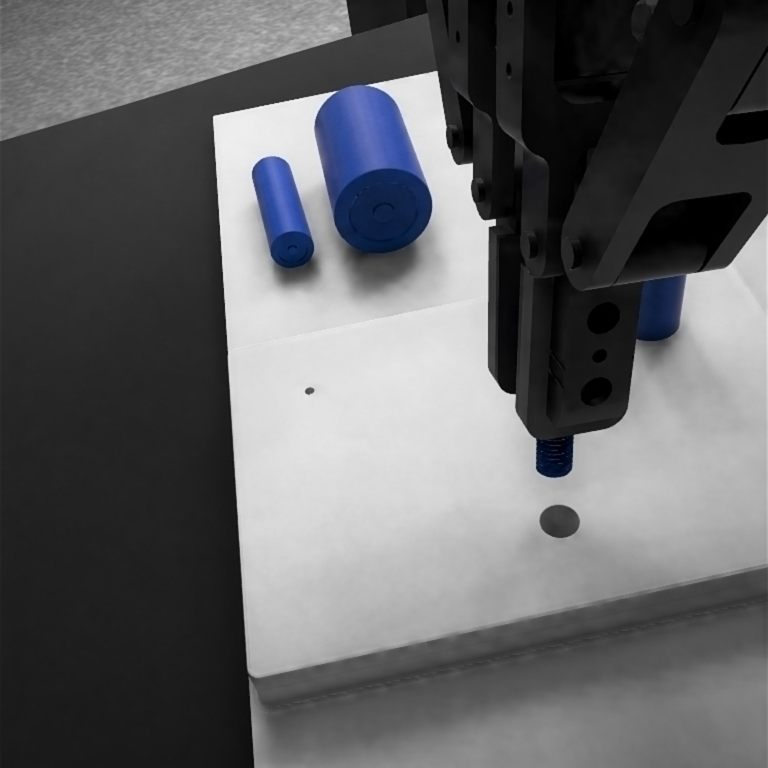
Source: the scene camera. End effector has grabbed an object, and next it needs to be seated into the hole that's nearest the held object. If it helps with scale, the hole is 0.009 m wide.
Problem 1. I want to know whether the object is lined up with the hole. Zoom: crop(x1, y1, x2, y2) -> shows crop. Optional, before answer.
crop(470, 410, 640, 580)
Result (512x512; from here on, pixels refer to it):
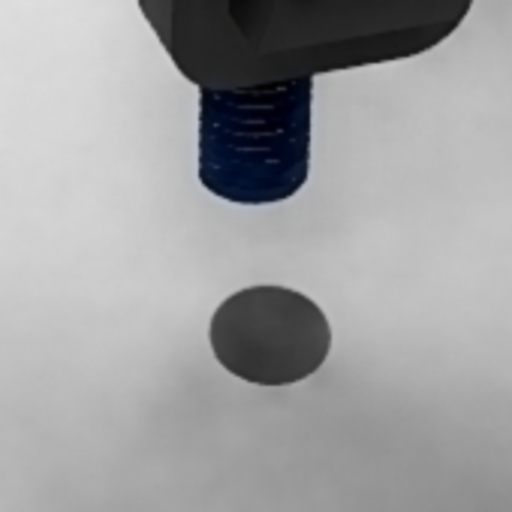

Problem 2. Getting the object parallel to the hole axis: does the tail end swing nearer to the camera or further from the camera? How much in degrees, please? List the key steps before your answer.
If it were straight, the object would be seen about 38° from end-on
It's seen about 52° from end-on
Its tail end leans 52 - 38 = 14° further from the camera, so its bottom points nearer to the camera
=> Nearer, 14°

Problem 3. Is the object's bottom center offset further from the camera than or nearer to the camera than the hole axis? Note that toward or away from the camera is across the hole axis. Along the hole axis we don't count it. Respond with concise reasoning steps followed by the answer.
Bottom at (253, 174), hole at (269, 334)
Gap along the axis ≈ 11.1 mm
Pushed straight in, it lands at (251, 261)
Its miss has a component of 71.4 px further from the camera
Scale that way ≈ 10.52 px/mm
Offset = 71.4 / 10.52 = 6.8 mm
=> Further

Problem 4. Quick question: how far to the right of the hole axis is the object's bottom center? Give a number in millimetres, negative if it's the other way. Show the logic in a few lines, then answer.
Bottom at (253, 174), hole at (269, 334)
Gap along the axis ≈ 11.1 mm
Pushed straight in, it lands at (251, 261)
Its miss has a component of 19.4 px to the left
Scale that way ≈ 13.08 px/mm
Offset = 19.4 / 13.08 = 1.5 mm
=> -1.5
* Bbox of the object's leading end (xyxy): [198, 141, 308, 209]
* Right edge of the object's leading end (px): (309, 177)
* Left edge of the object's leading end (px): (197, 172)
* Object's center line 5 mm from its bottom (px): (254, 122)
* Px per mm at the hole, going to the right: 13.2
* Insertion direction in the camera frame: [0.13, 0.69, 0.71]
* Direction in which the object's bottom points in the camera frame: [0.08, 0.84, 0.54]
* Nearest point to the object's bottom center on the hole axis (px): (272, 247)
